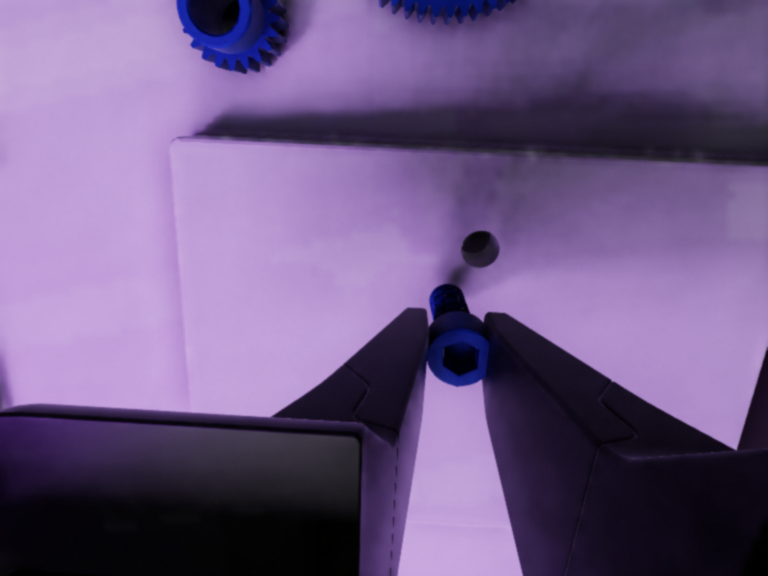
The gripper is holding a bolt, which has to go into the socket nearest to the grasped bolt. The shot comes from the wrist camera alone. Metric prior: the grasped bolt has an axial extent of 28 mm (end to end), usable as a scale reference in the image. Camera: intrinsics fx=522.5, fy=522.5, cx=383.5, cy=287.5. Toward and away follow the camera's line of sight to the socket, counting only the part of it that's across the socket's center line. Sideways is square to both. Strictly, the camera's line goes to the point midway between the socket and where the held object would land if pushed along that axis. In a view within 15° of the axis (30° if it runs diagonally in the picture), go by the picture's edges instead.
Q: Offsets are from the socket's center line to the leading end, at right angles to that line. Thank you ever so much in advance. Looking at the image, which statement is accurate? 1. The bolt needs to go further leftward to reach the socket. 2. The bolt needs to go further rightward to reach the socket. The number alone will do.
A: 2
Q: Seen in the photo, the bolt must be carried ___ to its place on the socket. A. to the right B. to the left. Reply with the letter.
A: A
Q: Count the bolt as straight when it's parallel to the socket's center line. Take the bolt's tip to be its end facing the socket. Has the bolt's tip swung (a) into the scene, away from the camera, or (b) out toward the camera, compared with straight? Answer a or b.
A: b
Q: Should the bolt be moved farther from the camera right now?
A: No
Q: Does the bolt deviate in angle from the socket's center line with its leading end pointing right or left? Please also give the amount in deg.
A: 3° right
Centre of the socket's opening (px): x=480, y=249
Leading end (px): x=446, y=298
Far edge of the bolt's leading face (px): x=452, y=313
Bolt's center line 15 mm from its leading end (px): x=450, y=327
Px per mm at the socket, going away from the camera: 4.0
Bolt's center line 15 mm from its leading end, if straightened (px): x=452, y=322
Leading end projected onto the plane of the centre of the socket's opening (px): x=444, y=292
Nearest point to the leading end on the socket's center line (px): x=483, y=254
